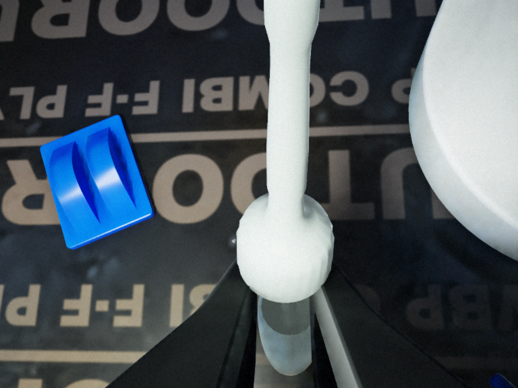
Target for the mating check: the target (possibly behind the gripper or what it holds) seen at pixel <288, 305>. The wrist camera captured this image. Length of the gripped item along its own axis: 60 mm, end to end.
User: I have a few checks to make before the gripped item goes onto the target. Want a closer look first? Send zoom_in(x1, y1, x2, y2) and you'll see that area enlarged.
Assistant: zoom_in(170, 160, 370, 360)
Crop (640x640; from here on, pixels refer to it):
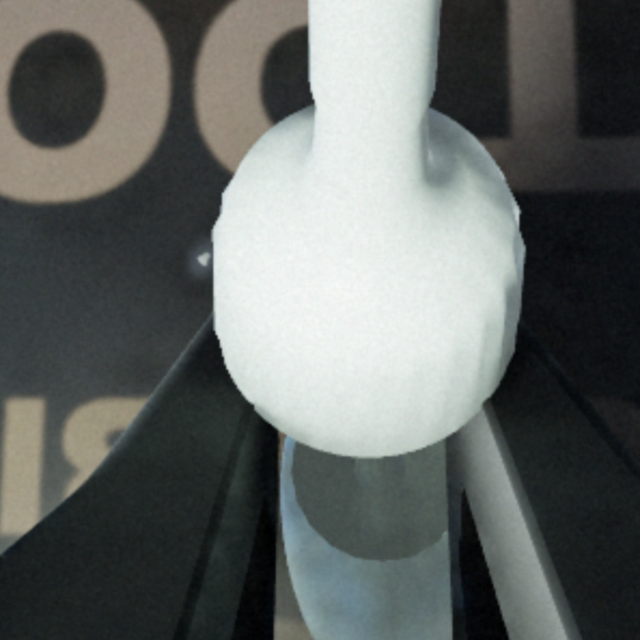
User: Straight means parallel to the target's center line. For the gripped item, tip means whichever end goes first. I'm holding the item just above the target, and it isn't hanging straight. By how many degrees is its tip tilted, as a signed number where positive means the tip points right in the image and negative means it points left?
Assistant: -4°
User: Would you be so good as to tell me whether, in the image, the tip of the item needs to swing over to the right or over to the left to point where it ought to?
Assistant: It needs to swing 4° over to the right.
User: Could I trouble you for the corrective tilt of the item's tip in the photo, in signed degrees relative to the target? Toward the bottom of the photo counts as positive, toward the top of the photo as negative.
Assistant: -16°
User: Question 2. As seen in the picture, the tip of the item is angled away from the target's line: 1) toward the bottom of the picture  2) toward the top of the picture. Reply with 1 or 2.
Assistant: 1
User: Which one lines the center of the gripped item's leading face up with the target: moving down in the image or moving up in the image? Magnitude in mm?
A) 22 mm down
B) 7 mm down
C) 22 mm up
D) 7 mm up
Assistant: B
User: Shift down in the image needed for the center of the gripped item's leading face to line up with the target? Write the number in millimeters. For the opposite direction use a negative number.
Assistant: 7
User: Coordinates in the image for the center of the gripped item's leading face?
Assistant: (365, 314)
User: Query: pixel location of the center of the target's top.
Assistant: (378, 466)
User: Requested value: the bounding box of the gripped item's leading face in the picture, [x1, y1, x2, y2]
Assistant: [215, 182, 517, 460]
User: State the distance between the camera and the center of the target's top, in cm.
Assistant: 12.0 cm
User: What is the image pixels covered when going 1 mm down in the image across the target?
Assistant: 13.7
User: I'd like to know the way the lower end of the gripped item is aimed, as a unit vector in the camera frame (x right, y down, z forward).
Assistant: [0.03, 0.53, 0.85]
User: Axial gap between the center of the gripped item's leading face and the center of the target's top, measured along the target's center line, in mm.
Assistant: Hard to tell from nearly end-on: about 23 to 36 mm. A look from the side would help.
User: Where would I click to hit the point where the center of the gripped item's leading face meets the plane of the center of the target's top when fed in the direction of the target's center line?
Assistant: (385, 367)
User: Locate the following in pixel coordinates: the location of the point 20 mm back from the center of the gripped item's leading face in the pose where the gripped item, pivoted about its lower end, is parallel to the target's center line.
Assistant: (341, 250)
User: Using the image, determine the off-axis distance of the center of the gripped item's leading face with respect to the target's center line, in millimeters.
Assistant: 7
